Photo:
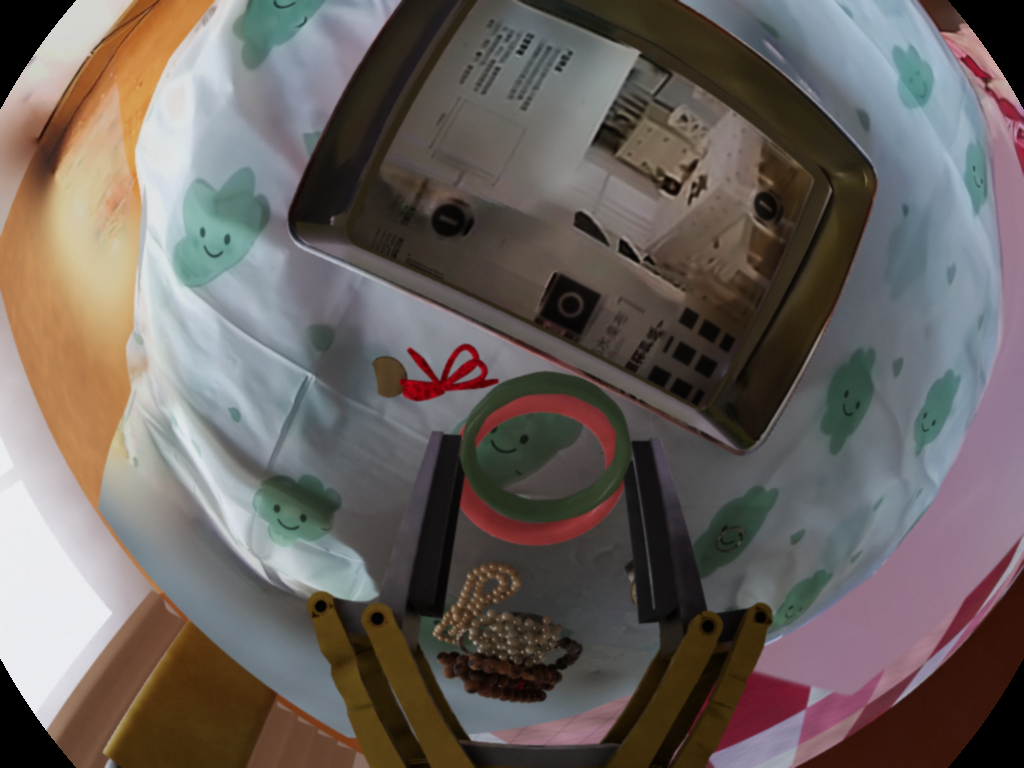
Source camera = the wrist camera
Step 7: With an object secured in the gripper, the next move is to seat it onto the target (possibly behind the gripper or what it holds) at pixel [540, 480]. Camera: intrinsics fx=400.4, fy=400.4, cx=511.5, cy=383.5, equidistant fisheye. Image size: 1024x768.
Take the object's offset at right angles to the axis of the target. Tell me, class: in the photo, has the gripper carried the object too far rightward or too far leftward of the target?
It has carried it too far rightward.

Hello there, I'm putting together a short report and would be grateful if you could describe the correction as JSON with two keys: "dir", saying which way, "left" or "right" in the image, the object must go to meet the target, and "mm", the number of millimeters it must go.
{"dir": "left", "mm": 5}

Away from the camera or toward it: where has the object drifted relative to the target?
Toward it

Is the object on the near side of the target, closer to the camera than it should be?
Yes

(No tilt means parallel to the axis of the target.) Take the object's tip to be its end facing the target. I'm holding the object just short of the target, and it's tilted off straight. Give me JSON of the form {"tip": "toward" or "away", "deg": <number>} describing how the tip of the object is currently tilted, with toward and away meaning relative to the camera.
{"tip": "toward", "deg": 7}

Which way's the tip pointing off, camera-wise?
Toward the camera.

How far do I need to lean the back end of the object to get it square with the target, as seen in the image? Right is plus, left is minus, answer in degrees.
3°

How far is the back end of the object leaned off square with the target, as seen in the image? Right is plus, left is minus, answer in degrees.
-3°

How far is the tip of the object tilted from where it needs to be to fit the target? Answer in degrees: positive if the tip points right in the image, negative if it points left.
+3°
